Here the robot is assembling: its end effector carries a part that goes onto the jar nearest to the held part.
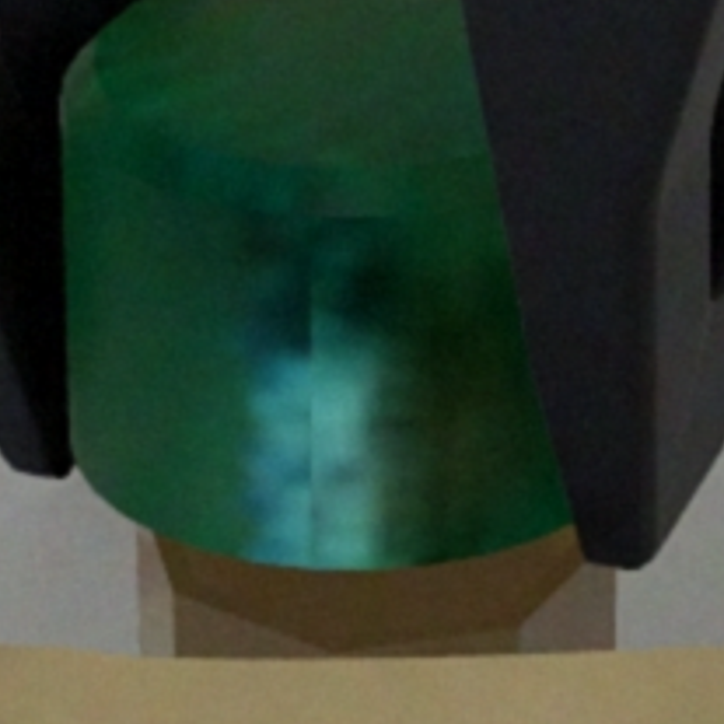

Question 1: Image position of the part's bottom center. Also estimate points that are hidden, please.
(357,432)
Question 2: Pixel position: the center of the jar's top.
(374,505)
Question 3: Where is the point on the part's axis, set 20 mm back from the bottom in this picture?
(347,103)
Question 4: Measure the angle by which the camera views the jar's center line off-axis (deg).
53°
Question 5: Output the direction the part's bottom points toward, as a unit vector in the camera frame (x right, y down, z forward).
[0.05, 0.90, 0.43]
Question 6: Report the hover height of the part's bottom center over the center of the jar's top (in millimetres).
5.1 mm
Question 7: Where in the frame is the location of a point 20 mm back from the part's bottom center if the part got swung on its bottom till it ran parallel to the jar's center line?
(353,132)
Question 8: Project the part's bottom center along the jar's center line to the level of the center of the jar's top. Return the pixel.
(357,506)
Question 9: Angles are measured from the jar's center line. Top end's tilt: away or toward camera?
away
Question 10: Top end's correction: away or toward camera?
toward
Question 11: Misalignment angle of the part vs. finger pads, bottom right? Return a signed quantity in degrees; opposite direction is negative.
0
